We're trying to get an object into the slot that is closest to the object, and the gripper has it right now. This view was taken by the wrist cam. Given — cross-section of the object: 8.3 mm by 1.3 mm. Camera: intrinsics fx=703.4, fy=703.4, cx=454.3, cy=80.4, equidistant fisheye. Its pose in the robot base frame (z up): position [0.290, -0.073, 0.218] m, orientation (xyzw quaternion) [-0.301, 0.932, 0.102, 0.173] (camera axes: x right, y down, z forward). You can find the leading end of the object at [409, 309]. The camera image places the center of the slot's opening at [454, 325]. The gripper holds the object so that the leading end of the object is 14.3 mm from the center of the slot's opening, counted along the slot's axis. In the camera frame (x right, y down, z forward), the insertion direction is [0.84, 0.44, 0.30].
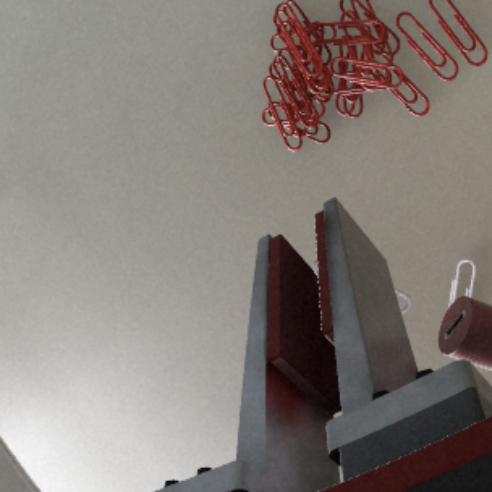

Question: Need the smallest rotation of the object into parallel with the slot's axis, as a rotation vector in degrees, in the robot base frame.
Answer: [-4, 3, 5]
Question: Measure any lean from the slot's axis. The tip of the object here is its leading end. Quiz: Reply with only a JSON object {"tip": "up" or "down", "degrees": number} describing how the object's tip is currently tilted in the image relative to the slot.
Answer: {"tip": "down", "degrees": 3}
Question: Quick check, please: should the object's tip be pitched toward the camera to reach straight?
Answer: Yes
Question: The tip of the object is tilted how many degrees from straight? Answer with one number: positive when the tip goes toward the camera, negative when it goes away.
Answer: -6°
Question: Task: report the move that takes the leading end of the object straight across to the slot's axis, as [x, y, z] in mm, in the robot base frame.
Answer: [0.0, -0.3, -0.1]
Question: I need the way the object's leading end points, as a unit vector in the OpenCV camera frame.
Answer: [0.77, 0.51, 0.38]
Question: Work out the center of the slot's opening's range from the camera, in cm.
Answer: 19.8 cm
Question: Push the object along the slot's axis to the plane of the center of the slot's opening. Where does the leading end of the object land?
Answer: [454, 326]
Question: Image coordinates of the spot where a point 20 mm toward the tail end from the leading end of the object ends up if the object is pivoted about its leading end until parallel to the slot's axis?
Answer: [342, 282]
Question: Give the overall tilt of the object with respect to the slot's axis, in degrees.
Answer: 7
